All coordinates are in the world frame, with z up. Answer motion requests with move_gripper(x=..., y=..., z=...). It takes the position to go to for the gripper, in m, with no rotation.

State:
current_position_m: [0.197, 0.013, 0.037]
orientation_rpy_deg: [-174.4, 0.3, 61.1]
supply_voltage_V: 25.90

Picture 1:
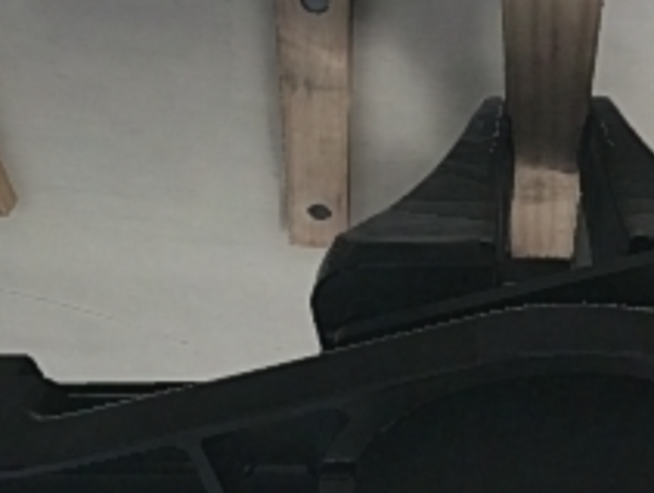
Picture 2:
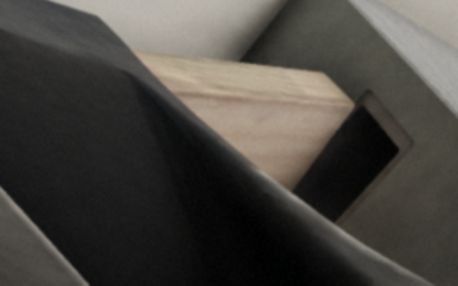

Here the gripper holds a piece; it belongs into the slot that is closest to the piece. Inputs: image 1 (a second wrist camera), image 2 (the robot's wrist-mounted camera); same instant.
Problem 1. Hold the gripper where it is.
move_gripper(x=0.197, y=0.013, z=0.037)
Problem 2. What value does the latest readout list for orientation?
[-174.4, 0.3, 61.1]
